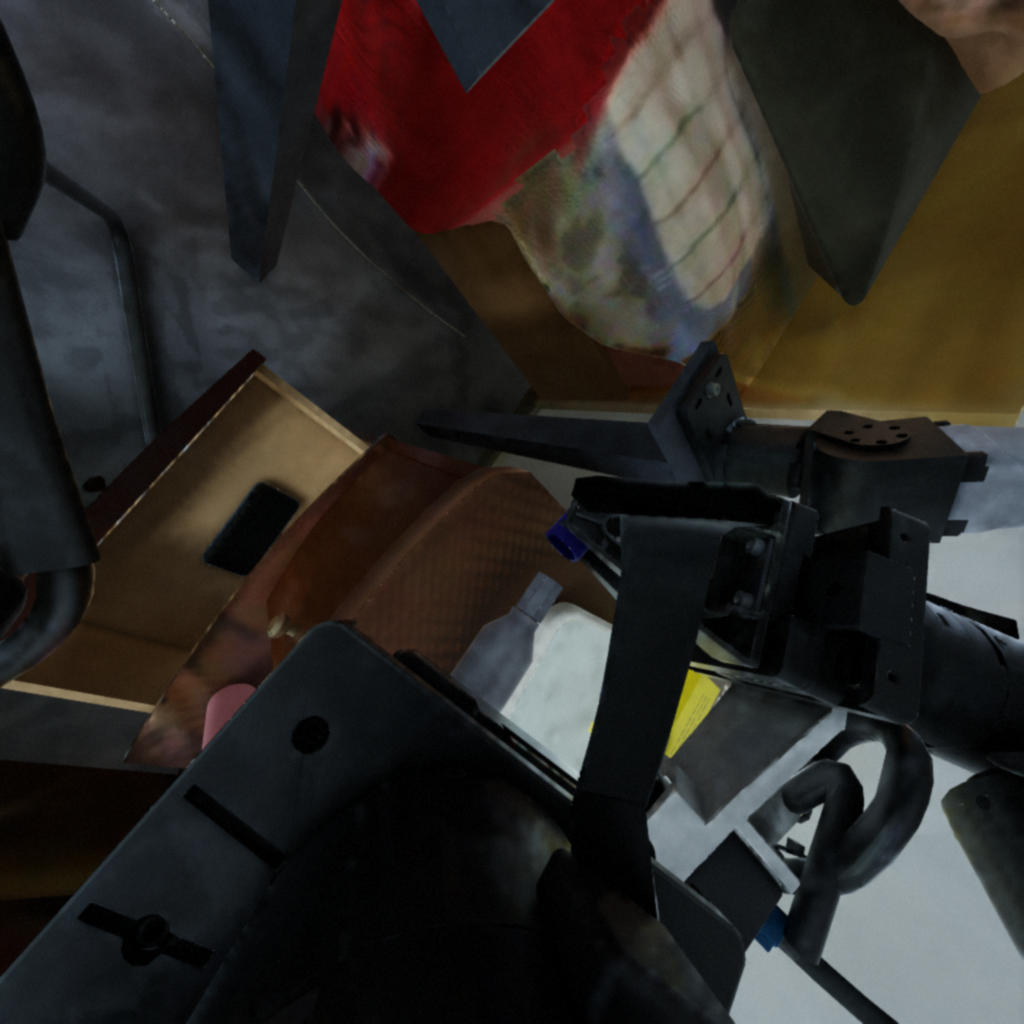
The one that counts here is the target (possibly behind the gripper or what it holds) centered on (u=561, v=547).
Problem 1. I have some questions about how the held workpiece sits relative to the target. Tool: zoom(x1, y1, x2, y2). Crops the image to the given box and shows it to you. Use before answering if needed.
zoom(400, 480, 600, 680)
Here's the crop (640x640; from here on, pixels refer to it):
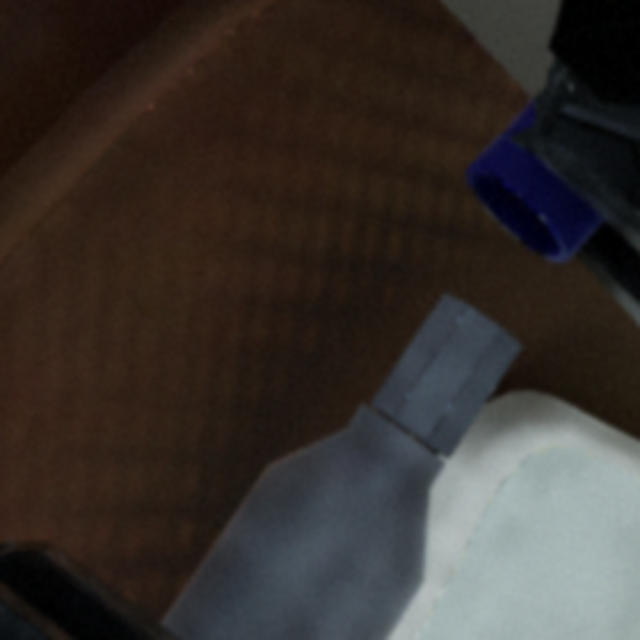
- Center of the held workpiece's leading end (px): (481, 321)
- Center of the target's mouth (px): (515, 214)
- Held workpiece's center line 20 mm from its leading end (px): (402, 442)
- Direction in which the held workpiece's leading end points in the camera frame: [0.57, -0.79, 0.23]
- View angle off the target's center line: 74°
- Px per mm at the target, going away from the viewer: 2.0
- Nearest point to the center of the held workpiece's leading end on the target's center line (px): (460, 273)
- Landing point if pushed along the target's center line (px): (532, 266)
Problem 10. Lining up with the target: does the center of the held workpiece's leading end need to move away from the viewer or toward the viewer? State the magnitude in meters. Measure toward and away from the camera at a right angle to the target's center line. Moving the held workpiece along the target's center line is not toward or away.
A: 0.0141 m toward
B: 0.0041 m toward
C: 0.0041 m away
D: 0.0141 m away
A
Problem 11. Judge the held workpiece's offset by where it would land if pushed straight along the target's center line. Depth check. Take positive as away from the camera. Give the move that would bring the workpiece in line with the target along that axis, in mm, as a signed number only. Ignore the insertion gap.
-14.1
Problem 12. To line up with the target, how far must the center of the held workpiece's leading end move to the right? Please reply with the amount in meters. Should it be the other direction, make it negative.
-0.0065
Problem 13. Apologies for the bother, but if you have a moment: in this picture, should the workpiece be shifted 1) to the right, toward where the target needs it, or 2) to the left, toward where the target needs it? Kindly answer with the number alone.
2
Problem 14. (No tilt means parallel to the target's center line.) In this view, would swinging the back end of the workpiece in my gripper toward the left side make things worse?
No
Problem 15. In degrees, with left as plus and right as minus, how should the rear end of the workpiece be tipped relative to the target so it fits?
+9°
